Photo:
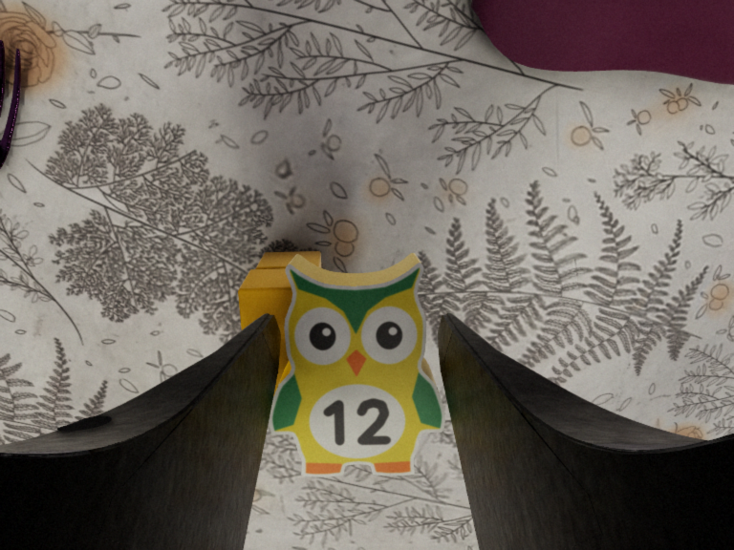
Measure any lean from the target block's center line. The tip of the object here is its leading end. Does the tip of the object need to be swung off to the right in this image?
No.

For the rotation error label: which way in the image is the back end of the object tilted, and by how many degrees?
Left, 3.7°

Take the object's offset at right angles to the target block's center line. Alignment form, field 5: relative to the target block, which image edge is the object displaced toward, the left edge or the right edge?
Right edge

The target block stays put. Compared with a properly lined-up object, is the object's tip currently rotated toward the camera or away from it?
The tip is rotated 4.8° away from the camera.

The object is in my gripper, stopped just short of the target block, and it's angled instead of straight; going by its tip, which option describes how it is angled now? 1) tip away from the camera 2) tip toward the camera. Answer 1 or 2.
1

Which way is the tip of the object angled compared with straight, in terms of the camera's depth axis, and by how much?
Away from the camera, 4.8°

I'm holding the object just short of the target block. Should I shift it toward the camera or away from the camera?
I should shift it away from the camera.
